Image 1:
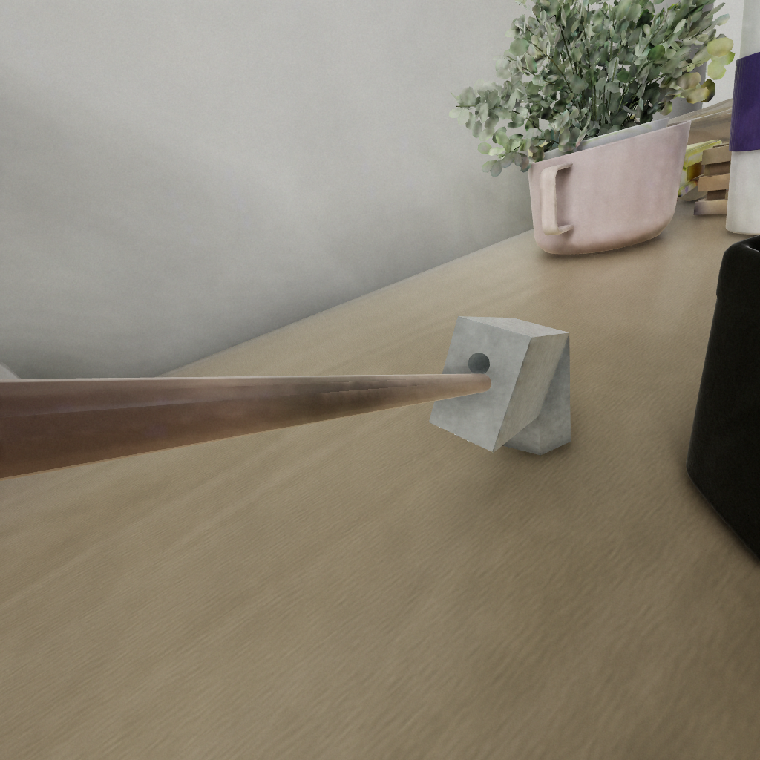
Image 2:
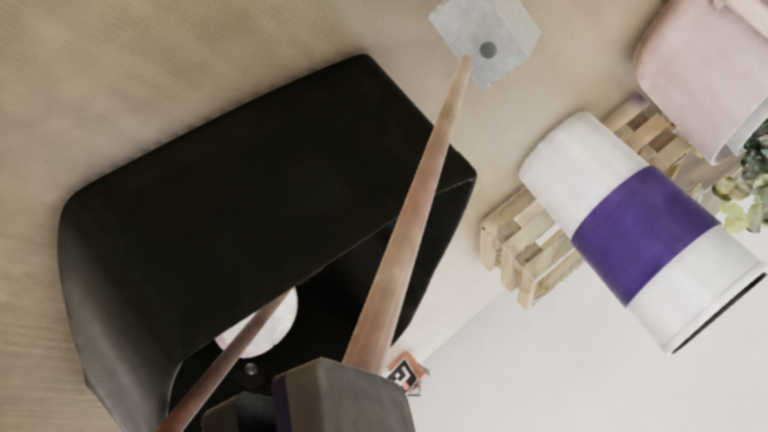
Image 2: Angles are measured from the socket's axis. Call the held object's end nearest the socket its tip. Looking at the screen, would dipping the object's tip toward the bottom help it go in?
Yes
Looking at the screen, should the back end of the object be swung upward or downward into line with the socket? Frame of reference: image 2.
upward
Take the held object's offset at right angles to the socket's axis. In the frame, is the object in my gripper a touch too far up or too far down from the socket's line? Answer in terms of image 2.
down
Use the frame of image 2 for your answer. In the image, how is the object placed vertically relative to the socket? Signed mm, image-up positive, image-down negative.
-1.7 mm
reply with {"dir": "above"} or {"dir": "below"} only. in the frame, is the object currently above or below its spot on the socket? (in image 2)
{"dir": "below"}
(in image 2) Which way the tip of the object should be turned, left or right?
It should be turned to the right.
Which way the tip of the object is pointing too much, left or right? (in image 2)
It points too much to the left.
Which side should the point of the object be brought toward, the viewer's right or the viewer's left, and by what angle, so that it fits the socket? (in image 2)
The viewer's right, 4°
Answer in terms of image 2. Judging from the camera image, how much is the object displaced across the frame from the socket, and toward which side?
5.2 mm toward the left
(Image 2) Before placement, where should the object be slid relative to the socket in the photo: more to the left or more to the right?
It should be slid more to the right.
